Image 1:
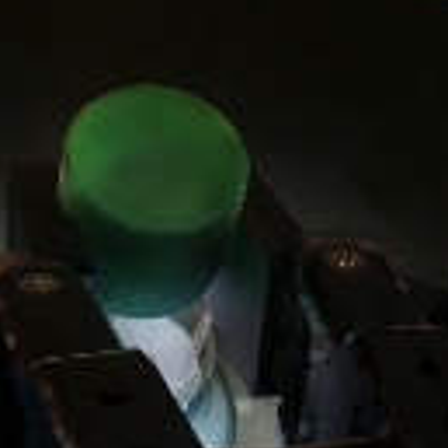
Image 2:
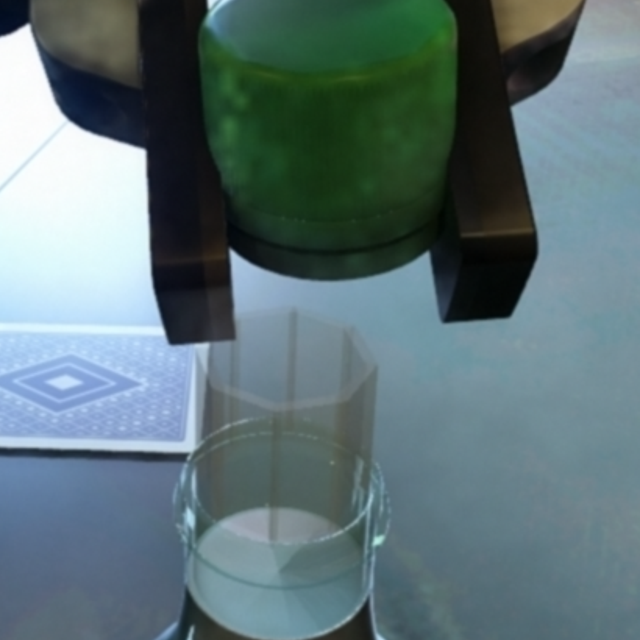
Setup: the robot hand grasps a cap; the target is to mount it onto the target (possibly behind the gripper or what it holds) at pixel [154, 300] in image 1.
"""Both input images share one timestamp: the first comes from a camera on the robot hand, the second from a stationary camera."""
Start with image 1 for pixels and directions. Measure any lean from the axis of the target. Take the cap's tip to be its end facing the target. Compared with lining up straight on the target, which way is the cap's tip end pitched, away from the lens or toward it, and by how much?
Toward the lens, 7°
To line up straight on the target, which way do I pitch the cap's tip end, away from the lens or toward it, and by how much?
Away from the lens, 7°
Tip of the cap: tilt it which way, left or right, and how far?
2° to the right
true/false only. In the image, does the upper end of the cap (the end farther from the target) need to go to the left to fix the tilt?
true
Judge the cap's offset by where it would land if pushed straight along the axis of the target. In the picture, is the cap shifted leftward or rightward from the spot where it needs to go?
It's shifted leftward.
